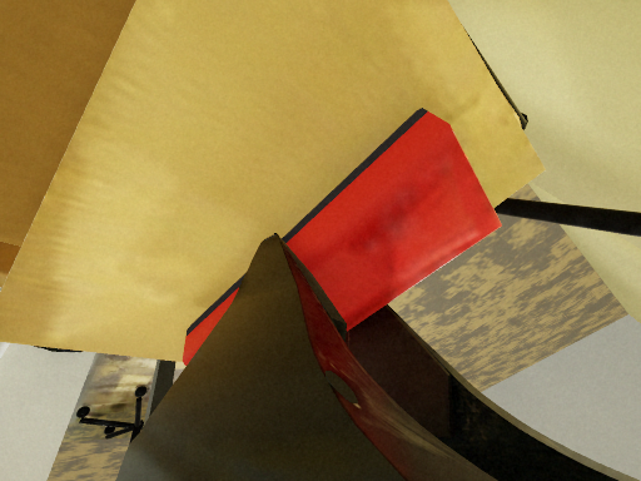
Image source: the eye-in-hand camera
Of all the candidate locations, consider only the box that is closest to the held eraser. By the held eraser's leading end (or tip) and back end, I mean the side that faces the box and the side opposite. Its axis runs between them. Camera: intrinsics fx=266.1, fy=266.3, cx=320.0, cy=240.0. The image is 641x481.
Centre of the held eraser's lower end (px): (321, 262)
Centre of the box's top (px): (280, 249)
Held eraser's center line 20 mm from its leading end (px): (331, 295)
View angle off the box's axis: 44°
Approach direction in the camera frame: [-0.24, -0.65, 0.72]
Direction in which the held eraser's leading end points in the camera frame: [-0.22, -0.66, 0.72]
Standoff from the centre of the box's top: 9.5 mm
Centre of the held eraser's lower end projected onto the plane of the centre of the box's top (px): (317, 249)
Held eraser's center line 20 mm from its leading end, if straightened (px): (332, 295)
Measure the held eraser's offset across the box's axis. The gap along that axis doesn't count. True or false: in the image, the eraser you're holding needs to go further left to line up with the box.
True
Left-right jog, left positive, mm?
17.7 mm
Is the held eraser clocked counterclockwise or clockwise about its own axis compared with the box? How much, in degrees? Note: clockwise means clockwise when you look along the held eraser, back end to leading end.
Clockwise, 1°
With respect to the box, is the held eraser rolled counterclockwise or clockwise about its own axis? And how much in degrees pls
Clockwise, 1°
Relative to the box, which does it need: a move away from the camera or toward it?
toward
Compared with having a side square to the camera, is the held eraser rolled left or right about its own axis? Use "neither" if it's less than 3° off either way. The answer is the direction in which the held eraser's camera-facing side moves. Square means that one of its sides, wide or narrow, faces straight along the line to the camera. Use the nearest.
Left
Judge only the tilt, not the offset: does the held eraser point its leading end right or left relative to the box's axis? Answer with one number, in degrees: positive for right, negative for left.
1
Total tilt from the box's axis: 1°
